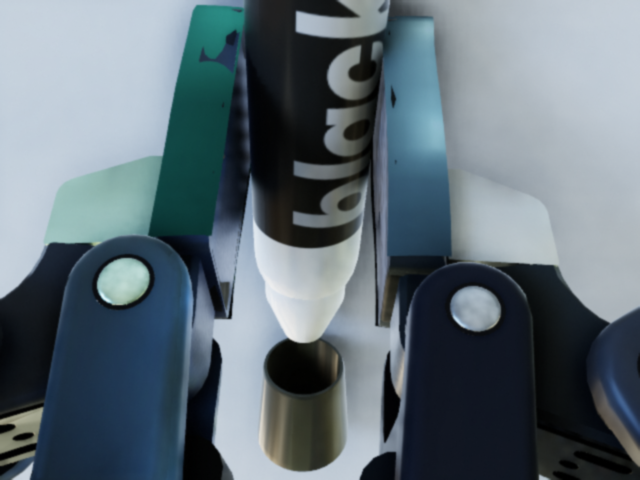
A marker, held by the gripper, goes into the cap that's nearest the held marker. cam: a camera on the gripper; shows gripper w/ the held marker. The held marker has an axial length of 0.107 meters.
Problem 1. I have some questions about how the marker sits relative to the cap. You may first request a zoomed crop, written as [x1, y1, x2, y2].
[130, 100, 470, 440]
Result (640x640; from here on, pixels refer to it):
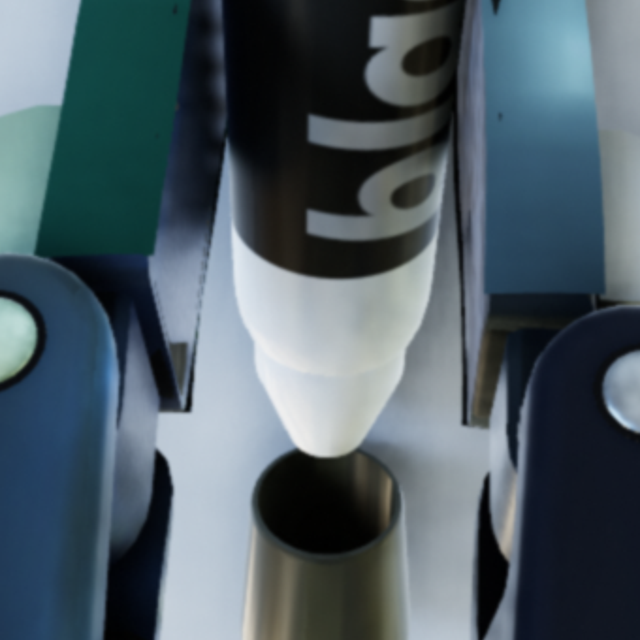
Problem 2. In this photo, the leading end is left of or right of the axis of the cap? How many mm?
left, 0.1 mm
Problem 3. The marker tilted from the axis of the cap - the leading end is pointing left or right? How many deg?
left, 1°
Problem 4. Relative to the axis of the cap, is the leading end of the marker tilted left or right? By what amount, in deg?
left, 1°
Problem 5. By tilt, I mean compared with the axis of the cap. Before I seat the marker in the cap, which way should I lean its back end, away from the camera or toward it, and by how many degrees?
Away from the camera, by 3 degrees.
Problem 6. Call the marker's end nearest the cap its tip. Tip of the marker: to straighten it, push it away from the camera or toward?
Toward
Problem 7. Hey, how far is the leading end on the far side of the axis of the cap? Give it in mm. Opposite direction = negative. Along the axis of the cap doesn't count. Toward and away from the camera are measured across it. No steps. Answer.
2.2
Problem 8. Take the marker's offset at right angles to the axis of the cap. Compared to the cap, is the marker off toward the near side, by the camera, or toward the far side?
Toward the far side, 2.2 mm.
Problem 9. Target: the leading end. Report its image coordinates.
(327, 426)
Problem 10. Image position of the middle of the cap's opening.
(327, 498)
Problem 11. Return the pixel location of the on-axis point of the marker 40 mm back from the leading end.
(339, 98)
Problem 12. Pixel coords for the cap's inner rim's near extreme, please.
(326, 554)
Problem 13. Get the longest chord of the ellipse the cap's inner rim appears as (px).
139 px
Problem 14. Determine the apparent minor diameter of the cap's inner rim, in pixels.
107 px
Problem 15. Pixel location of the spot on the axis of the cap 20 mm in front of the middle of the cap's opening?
(328, 359)
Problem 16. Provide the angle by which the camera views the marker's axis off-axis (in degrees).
41°
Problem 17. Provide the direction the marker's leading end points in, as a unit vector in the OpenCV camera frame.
[-0.04, 0.75, 0.66]
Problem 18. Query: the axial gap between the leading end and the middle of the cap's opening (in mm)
8.5 mm
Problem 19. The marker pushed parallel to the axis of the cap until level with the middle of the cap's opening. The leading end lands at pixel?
(326, 482)
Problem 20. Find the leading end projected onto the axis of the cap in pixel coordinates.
(327, 442)
